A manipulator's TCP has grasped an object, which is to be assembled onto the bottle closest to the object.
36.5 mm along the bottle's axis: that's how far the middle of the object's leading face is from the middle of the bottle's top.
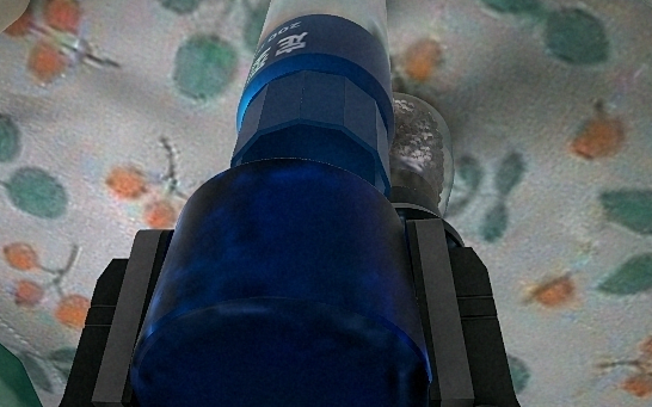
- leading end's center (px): (289, 246)
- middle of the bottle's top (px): (307, 191)
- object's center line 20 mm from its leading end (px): (284, 326)
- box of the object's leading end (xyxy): [176, 156, 404, 319]
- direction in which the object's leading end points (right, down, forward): [0.06, -0.63, 0.78]
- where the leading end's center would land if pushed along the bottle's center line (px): (301, 155)
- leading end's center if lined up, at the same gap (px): (297, 287)
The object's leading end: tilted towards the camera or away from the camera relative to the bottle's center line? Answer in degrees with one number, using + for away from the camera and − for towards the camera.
-7
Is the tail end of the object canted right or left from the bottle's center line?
right
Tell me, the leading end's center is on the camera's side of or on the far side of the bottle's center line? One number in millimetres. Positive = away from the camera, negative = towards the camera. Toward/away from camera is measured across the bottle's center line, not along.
-10.4
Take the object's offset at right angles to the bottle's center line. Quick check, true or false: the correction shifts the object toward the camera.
False
